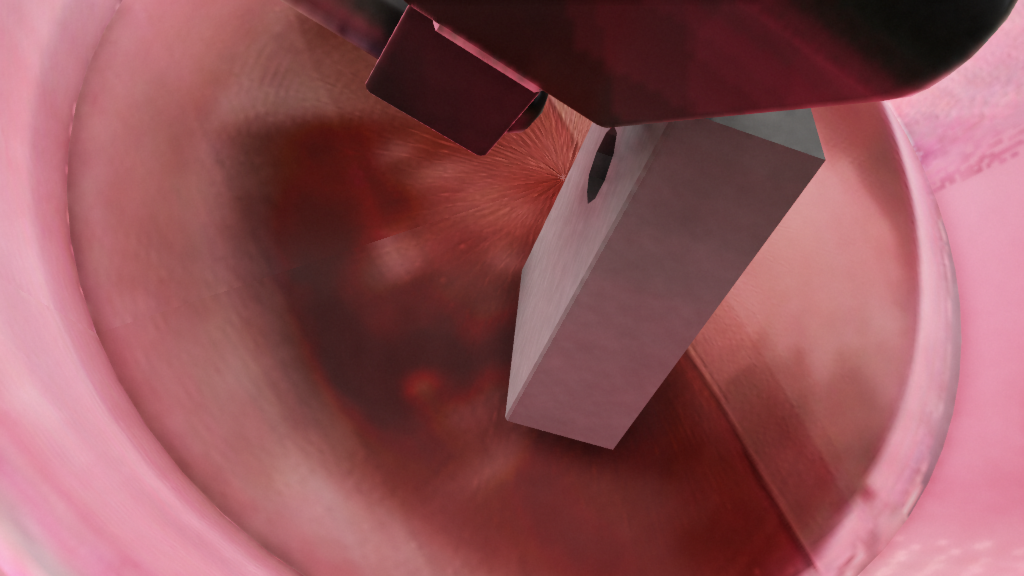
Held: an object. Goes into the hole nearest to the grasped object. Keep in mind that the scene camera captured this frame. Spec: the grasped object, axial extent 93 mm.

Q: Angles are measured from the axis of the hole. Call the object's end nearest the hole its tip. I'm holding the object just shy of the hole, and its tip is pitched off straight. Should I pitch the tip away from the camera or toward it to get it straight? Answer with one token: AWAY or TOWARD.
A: TOWARD
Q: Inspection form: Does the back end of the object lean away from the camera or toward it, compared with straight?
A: The back end leans 3° toward the camera.
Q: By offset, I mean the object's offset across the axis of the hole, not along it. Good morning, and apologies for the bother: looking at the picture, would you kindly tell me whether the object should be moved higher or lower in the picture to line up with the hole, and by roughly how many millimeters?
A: Lower, by 5 mm
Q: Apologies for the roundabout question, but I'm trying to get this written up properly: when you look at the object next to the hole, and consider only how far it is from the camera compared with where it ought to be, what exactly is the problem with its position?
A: It's too close to the camera
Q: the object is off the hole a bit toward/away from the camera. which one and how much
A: toward, 6 mm
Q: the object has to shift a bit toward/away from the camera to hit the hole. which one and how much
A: away, 6 mm
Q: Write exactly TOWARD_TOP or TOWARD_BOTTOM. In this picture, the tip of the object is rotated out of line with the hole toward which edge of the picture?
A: TOWARD_BOTTOM
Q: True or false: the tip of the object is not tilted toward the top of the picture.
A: True
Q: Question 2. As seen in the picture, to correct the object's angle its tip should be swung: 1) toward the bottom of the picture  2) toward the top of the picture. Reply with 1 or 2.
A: 2
